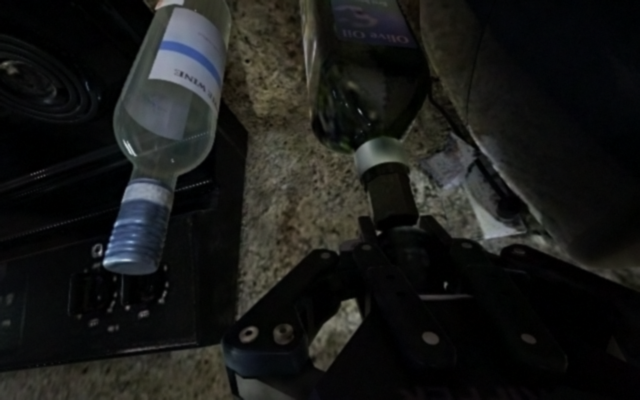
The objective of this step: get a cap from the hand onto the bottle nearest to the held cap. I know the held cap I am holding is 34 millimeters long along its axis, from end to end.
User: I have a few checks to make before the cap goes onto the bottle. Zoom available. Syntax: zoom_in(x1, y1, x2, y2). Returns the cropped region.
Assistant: zoom_in(340, 180, 470, 310)
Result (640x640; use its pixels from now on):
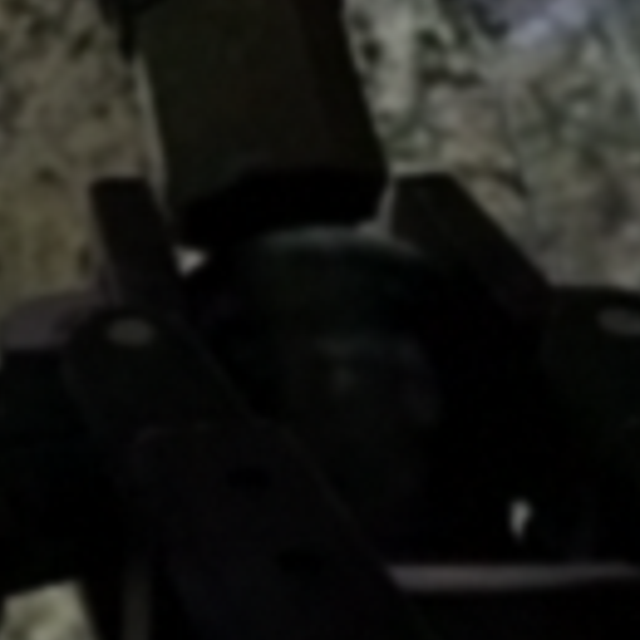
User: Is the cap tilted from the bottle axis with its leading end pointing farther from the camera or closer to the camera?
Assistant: Farther
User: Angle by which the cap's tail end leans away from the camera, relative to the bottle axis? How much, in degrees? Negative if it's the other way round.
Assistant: -13
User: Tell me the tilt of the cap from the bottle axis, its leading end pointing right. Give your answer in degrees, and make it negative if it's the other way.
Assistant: 1
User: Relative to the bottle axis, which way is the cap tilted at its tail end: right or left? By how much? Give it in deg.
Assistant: Left, 1 deg
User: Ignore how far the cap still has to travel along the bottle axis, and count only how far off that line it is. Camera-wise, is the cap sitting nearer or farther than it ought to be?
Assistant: farther
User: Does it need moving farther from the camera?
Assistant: No.
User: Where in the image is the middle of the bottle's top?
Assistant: (277, 213)
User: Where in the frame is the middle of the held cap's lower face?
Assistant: (299, 312)
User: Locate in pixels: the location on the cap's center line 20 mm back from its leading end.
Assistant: (336, 478)
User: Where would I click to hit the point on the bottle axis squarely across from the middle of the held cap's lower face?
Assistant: (299, 303)
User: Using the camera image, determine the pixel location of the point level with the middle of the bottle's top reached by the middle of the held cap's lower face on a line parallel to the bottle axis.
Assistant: (277, 222)
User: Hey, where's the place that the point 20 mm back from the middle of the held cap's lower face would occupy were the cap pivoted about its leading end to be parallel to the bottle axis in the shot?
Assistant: (343, 493)
